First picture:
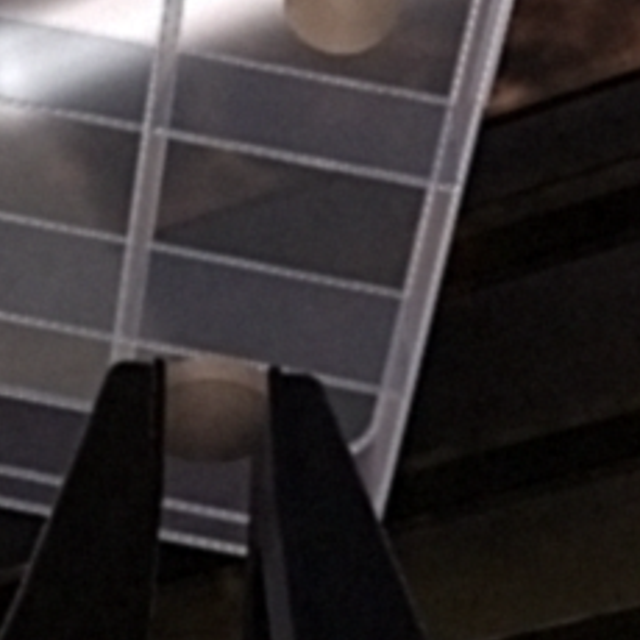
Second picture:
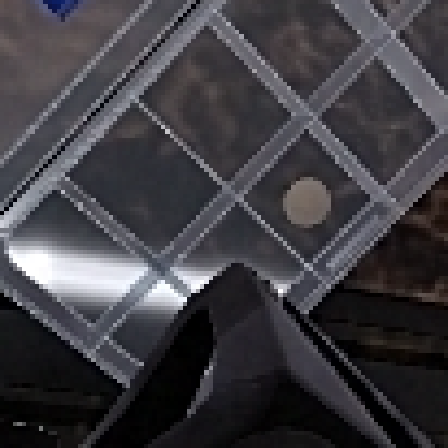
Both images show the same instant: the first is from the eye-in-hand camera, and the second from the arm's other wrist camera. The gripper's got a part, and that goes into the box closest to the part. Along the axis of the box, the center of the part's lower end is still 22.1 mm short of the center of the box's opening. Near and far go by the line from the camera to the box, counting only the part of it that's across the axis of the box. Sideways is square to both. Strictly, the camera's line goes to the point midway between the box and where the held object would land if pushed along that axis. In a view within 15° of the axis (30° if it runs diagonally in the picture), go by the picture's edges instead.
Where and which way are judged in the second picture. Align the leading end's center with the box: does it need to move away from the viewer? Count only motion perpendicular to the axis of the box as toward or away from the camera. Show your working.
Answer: The second picture: leading end at [249, 297], box at [248, 282]
The first picture: leading end at [211, 388], box at [280, 266]
Let g be the gap along the axis, d the offset away from the second picture's camera, and s the offset to the right in the second picture
s ≈ -1.5 mm
In the second picture it looks 2.8 mm out along the axis: 0.29 g + 0.96 d + 0.01 s = 2.8
In the first picture it looks 11.8 mm out along the axis: 0.52 g + 0.23 d - 0.82 s = 11.8
Solving: g = 22.0 mm, d = -3.7 mm
Answer: Yes

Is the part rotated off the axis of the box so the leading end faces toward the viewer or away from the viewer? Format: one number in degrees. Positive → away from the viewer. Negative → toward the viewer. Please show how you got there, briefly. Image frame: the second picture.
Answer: Leading end at [249, 297]
10 mm back along its center line: [254, 325]
If it were straight, that would be at [258, 311]
The difference has a component of 11.1 px away from the viewer
At about 4.91 px/mm, that's 11.1 / 4.91 = 2.3 mm
Its tail end leans asin(2.3 / 10) = 13° that way, so its leading end points toward the viewer
Answer: -13

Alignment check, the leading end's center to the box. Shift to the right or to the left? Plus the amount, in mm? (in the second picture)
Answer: Right, 1.5 mm

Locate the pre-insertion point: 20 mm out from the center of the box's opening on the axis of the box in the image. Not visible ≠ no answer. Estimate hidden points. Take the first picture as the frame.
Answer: [258, 380]

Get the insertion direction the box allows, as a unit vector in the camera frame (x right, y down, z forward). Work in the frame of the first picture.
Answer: [0.12, -0.45, 0.88]

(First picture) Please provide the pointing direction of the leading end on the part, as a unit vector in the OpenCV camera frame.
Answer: [0.00, -0.69, 0.72]

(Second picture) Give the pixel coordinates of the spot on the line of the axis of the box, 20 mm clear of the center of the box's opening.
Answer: [263, 305]

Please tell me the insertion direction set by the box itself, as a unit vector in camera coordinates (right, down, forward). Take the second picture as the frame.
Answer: [-0.22, -0.30, 0.93]

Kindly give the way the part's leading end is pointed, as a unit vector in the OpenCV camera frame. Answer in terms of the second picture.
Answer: [-0.14, -0.58, 0.81]

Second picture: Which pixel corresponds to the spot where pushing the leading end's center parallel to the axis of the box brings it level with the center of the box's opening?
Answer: [234, 272]

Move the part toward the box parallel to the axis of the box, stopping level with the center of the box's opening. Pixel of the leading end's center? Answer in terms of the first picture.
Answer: [240, 262]

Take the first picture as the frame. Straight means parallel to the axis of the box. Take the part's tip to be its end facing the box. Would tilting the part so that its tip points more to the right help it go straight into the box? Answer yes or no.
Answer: yes

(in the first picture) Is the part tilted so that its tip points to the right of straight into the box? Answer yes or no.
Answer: no

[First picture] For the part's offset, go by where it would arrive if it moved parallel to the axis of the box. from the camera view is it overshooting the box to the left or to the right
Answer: to the left
